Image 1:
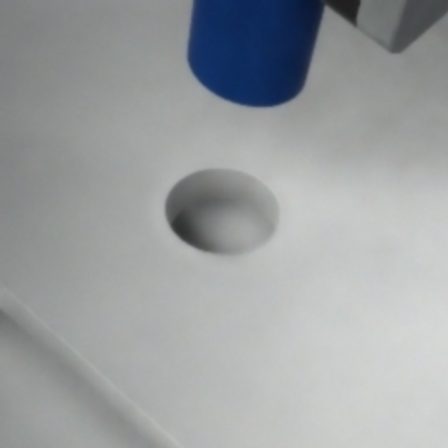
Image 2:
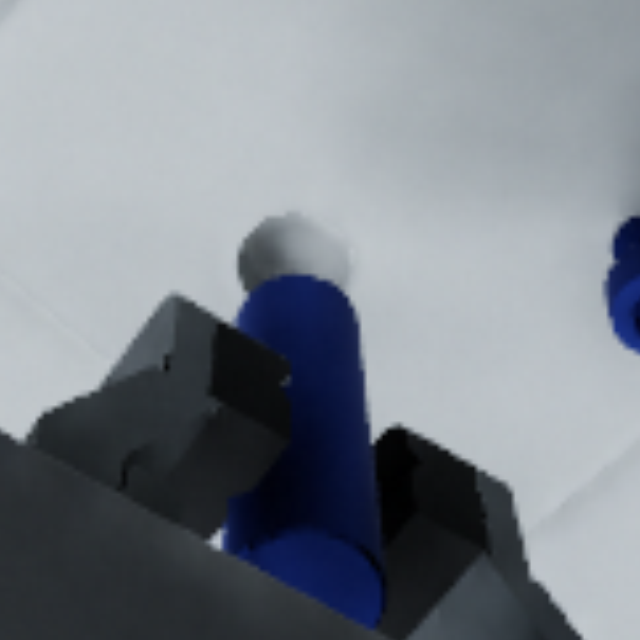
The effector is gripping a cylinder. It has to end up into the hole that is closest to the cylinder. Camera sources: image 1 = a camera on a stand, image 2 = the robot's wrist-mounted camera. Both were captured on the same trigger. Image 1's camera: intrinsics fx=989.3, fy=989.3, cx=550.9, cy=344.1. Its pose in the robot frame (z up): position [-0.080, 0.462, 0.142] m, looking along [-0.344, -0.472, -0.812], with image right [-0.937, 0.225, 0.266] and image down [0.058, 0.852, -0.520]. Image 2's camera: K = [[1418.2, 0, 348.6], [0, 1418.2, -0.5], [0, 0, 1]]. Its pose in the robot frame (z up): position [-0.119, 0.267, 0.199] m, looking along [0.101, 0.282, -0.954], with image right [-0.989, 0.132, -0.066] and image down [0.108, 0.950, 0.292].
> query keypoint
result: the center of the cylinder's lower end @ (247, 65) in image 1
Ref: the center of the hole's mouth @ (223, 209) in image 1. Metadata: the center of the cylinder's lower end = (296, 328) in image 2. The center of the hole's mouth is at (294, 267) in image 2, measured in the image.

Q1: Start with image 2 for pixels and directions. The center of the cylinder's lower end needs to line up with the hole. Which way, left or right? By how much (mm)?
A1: 1.9 mm left

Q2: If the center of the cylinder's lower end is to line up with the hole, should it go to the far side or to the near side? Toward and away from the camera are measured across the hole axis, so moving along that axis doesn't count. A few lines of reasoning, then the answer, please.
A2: Image 2: leading end at (296, 328), hole at (294, 267)
Image 1: leading end at (247, 65), hole at (223, 209)
Let g be the gap along the axis, d the offset away from image 2's camera, and s the offset to the right in image 2
s ≈ 1.9 mm
In image 2 it looks 7.3 mm out along the axis: 0.47 g + 0.88 d - 0.01 s = 7.3
In image 1 it looks 19.7 mm out along the axis: 0.63 g - 0.75 d - 0.2 s = 19.7
Solving: g = 25.5 mm, d = -5.3 mm
Answer: Far side
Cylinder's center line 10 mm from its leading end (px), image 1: (258, 10)
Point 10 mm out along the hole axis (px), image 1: (223, 166)
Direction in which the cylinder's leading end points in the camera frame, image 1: [-0.37, 0.50, 0.78]
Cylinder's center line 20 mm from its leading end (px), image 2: (299, 420)
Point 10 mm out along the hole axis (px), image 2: (287, 301)
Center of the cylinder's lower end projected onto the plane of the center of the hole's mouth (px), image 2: (314, 236)
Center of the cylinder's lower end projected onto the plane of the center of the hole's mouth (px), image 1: (245, 186)

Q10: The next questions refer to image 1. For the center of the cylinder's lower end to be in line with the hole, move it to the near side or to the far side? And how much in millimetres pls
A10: 4.8 mm to the near side
